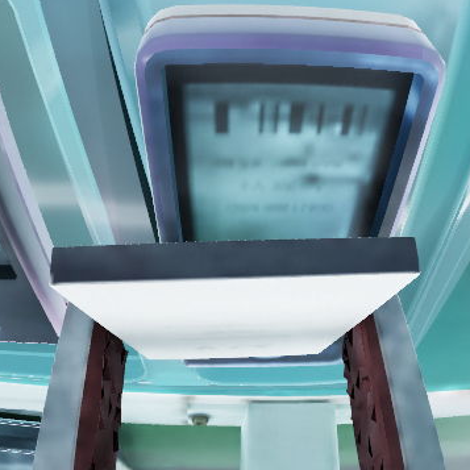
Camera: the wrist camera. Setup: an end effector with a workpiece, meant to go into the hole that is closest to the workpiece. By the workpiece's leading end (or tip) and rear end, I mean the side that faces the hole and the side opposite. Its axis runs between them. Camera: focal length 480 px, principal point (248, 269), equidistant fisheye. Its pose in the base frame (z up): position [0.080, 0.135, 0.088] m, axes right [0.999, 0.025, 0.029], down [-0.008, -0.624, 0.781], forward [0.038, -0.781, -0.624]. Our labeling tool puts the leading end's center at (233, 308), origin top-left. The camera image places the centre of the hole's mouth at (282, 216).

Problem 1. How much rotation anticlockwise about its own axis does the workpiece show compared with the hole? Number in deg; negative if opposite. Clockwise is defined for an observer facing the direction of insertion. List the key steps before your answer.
Across its leading end, its midline runs from (116, 311) to (349, 303)
Matched to the hole, that would run from (116, 311) to (349, 304)
So it's rolled about 0°
Answer: 0
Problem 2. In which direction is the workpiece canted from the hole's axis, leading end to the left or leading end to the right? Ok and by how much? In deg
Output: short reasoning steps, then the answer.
Leading end at (233, 308)
10 mm back along its center line: (235, 365)
If it were straight, that would be at (234, 358)
The difference has a component of 0.3 px to the left
At about 5.96 px/mm, that's 0.3 / 5.96 = 0.1 mm
Its rear end leans asin(0.1 / 10) = 1° that way, so its leading end points to the right
Answer: Right, 1°
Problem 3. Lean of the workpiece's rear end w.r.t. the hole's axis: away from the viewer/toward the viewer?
Away
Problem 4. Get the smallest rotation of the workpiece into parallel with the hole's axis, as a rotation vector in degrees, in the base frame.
[-21, -1, 0]
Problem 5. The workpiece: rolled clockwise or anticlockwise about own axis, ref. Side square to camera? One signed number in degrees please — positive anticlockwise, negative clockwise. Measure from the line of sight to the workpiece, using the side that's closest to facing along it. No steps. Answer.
-1
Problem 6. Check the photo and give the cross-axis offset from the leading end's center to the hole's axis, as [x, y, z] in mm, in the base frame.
[10.2, 0.8, 0.0]
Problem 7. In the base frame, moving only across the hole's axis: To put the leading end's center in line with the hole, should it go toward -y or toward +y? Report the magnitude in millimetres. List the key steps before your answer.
Move to the right ≈ 10.2 mm, along [1.00, 0.08, 0.00]
Move away from the viewer ≈ 0.0 mm, along [0.08, -1.00, 0.00]
y: 10.2 × 0.08 + 0.0 × -1.0 = 0.8 mm
Answer: +y, 0.8 mm
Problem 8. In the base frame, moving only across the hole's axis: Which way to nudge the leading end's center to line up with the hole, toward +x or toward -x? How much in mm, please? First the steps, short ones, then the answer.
Move to the right ≈ 10.2 mm, along [1.00, 0.08, 0.00]
Move away from the viewer ≈ 0.0 mm, along [0.08, -1.00, 0.00]
x: 10.2 × 1.0 + 0.0 × 0.08 = 10.2 mm
Answer: +x, 10.2 mm
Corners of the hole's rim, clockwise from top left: (157, 63), (428, 72), (354, 309), (187, 312)
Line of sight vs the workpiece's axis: 77°
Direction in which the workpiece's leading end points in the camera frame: [-0.04, -0.95, 0.30]
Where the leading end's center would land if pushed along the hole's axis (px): (232, 219)
